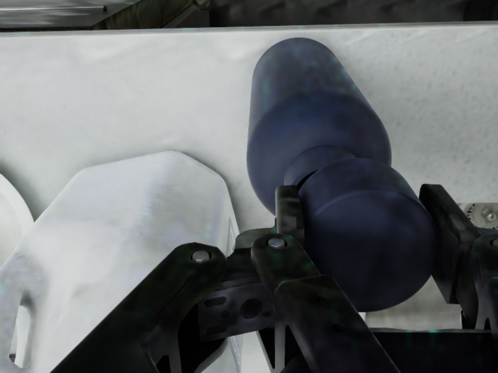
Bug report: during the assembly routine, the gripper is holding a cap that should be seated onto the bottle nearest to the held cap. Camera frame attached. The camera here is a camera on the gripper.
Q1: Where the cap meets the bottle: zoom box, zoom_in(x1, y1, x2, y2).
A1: zoom_in(210, 80, 450, 320)
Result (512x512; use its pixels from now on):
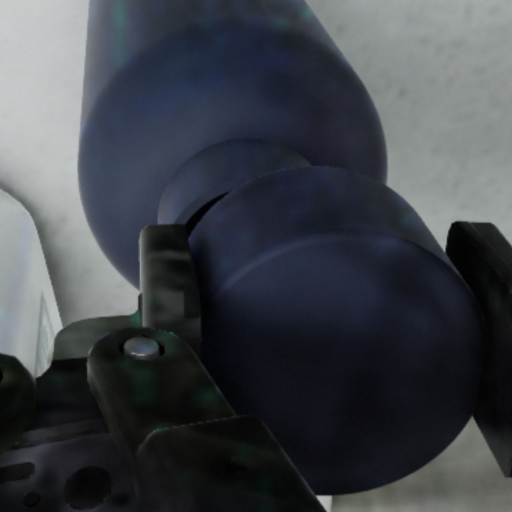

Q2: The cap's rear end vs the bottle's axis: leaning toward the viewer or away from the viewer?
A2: Toward

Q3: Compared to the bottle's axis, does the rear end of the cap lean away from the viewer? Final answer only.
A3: No

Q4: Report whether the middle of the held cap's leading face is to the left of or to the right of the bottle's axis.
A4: Right

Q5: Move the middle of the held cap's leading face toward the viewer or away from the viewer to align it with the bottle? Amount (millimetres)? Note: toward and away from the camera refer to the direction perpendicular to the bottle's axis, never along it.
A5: 11.4 mm away

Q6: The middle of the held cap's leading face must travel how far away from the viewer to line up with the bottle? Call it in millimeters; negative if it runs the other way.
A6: 11.4

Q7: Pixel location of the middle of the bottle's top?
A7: (255, 262)

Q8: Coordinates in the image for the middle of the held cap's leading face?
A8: (304, 287)

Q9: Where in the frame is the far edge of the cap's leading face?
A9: (336, 395)

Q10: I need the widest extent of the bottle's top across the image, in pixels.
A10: 190

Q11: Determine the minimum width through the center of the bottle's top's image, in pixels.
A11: 164

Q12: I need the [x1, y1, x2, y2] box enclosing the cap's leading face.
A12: [174, 164, 437, 400]

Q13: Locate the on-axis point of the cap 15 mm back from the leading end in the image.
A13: (320, 331)

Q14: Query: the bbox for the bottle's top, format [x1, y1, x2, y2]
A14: [162, 177, 348, 342]

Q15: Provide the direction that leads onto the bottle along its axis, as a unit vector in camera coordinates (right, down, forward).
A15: [0.02, -0.42, 0.91]

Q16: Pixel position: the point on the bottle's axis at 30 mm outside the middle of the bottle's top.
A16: (276, 341)

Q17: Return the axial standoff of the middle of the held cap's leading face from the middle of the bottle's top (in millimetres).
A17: 35.0

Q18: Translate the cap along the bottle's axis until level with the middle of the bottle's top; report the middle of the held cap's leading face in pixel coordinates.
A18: (274, 201)

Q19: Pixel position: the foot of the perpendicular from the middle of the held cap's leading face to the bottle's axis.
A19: (280, 356)
